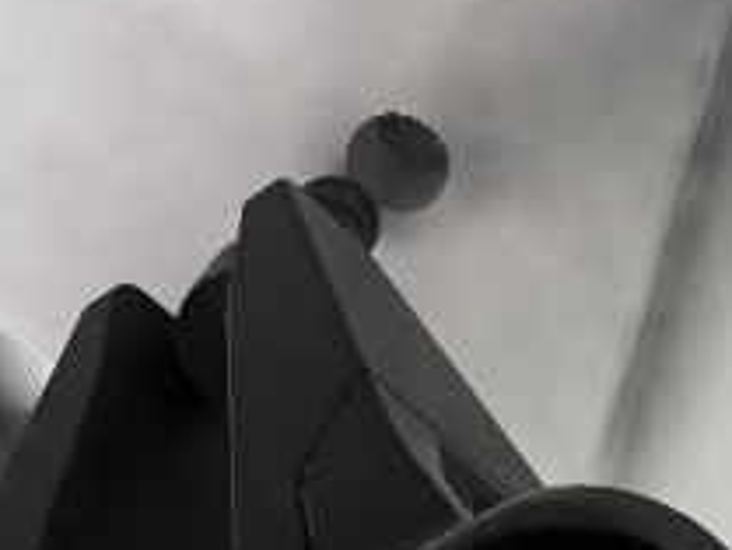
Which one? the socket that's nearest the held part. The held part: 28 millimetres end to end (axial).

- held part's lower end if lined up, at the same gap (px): [390, 173]
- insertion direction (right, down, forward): [0.34, -0.33, 0.88]
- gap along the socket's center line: 2.2 mm
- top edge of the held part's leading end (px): [337, 173]
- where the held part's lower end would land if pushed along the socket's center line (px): [342, 208]

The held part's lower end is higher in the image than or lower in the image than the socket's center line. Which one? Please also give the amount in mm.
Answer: 5.0 mm lower
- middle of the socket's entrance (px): [397, 163]
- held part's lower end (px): [335, 218]
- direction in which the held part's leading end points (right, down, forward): [0.27, -0.26, 0.93]

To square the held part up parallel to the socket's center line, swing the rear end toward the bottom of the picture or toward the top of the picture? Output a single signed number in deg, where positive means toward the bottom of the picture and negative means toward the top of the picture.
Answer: 5
